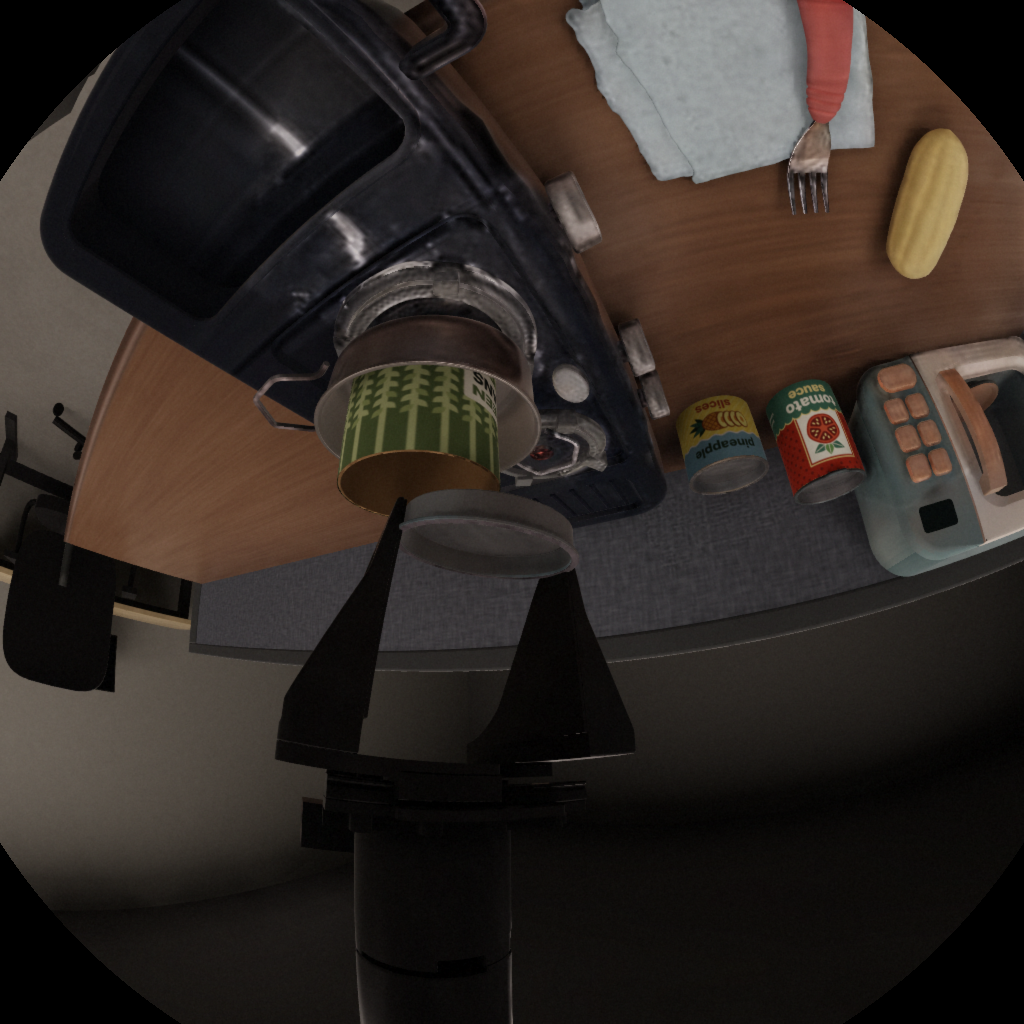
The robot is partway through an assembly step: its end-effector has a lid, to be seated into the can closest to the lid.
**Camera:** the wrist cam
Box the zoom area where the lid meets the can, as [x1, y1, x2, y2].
[310, 210, 860, 760]
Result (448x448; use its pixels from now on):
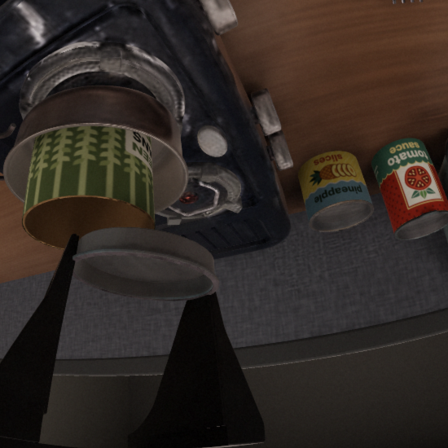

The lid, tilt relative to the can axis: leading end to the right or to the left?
right

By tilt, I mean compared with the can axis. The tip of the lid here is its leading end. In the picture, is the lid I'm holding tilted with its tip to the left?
No

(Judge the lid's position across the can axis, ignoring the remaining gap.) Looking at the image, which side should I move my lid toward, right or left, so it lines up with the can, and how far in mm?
Left, 25.7 mm

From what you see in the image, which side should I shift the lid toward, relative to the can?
The left

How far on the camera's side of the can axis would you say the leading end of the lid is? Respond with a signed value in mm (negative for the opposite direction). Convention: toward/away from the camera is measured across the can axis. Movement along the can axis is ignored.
9.9

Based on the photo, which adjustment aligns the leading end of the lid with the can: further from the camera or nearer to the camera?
further

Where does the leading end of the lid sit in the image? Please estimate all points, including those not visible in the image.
[145, 257]

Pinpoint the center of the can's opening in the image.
[88, 228]

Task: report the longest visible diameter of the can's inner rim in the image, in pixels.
127 px

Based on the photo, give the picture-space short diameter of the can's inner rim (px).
54 px

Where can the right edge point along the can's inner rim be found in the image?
[152, 229]

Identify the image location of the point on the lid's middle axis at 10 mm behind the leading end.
[142, 279]

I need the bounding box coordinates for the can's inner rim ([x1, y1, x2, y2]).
[24, 197, 151, 251]

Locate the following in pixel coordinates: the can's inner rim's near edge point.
[83, 196]

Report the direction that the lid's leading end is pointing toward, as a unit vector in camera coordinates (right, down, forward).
[0.11, -0.92, 0.38]

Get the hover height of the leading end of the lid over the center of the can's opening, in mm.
17.5 mm

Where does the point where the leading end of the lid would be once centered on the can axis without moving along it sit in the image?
[86, 264]

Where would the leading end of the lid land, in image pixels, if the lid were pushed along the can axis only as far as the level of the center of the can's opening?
[144, 220]
